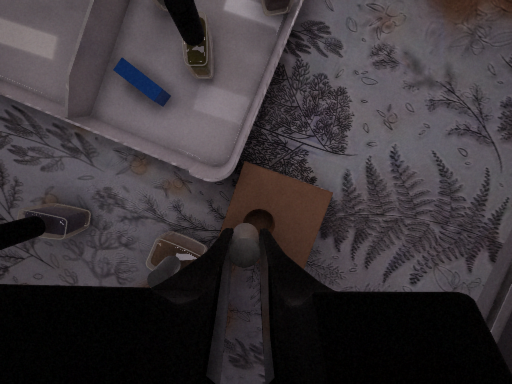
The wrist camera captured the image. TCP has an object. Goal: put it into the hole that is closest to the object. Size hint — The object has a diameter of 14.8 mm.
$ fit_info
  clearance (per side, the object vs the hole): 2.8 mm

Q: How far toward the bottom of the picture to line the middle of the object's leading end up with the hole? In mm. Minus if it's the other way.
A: -1.2

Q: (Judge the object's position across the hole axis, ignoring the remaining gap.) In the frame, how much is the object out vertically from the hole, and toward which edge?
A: 1.2 mm, toward the bottom edge

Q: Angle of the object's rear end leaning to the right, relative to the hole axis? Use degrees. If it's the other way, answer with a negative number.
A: -1

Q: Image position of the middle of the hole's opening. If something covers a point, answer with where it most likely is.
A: (258, 224)

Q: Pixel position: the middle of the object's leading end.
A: (245, 235)

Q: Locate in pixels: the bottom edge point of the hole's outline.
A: (258, 240)

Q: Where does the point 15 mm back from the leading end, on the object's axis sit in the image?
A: (244, 243)

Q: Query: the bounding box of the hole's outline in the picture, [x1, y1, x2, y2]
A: [242, 209, 274, 240]

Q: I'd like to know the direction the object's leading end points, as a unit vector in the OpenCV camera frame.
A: [-0.02, -0.12, 0.99]

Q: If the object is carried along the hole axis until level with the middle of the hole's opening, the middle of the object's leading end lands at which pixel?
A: (245, 226)

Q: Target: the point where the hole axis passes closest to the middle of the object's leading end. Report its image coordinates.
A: (260, 233)
